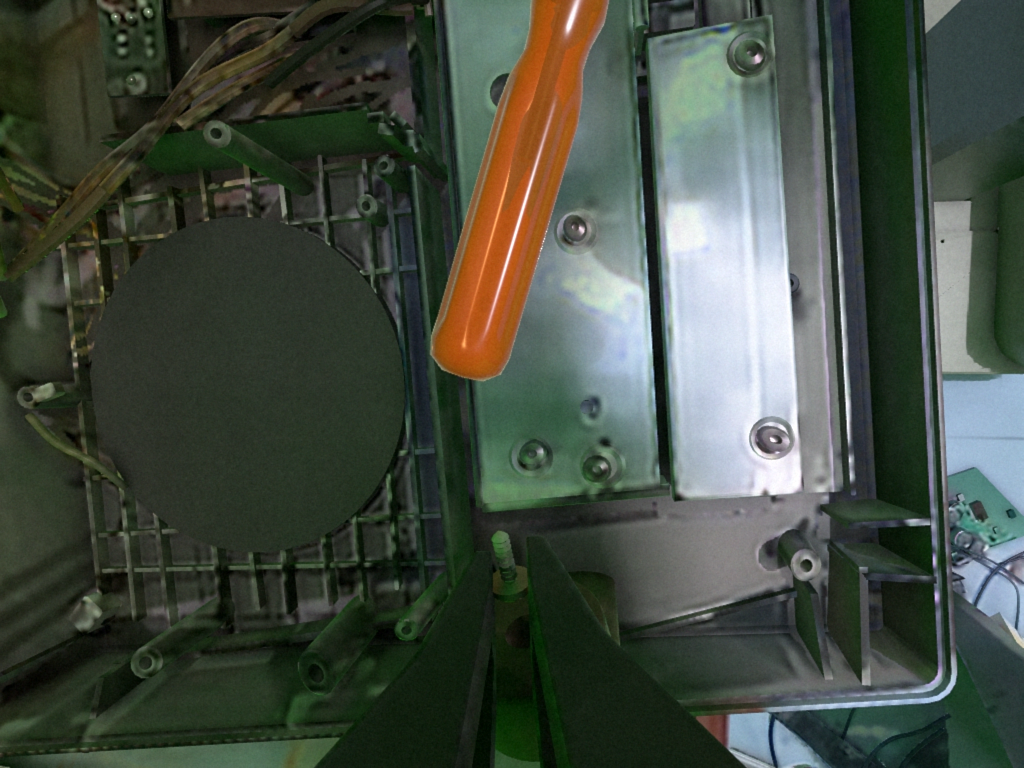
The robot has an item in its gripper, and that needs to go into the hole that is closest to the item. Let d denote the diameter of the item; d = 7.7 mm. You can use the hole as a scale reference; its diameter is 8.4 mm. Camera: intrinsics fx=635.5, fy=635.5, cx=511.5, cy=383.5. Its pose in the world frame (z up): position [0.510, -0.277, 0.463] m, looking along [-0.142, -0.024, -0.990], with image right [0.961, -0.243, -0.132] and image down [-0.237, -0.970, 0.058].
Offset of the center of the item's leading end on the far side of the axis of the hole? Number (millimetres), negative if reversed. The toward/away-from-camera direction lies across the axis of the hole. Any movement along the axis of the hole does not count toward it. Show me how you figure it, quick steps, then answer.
Leading end at [512, 591], hole at [526, 630]
Gap along the axis ≈ 13.1 mm
Pushed straight in, it lands at [532, 645]
Its miss has a component of 15.8 px to the near side
Scale that way ≈ 3.92 px/mm
Offset = 15.8 / 3.92 = 4.0 mm
So: -4.0
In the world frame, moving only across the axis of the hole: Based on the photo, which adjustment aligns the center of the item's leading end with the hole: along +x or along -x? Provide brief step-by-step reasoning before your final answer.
Move right ≈ -0.1 mm, along [0.96, 0.10, -0.25]
Move to the far side ≈ 4.0 mm, along [-0.27, 0.35, -0.90]
x: -0.1 × 0.96 + 4.0 × -0.27 = -1.2 mm
So: -x
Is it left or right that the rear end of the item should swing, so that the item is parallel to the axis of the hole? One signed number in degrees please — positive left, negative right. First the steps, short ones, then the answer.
Leading end at [512, 591]
10 mm back along its center line: [501, 545]
If it were straight, that would be at [496, 547]
The difference has a component of 5.4 px right
At about 5.88 px/mm, that's 5.4 / 5.88 = 0.9 mm
Its rear end leans asin(0.9 / 10) = 5° that way, so its leading end points left
So: 5
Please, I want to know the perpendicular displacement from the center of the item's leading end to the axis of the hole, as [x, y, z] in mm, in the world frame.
[-1.2, 1.4, -3.6]
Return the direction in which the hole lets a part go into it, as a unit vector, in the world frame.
[0.00, -0.93, -0.36]
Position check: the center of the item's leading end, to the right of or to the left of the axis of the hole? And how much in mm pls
0.1 mm right
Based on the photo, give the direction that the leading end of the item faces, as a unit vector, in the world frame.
[-0.09, -0.94, -0.33]
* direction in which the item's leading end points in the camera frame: [0.19, 0.91, 0.36]
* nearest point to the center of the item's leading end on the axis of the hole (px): [507, 578]
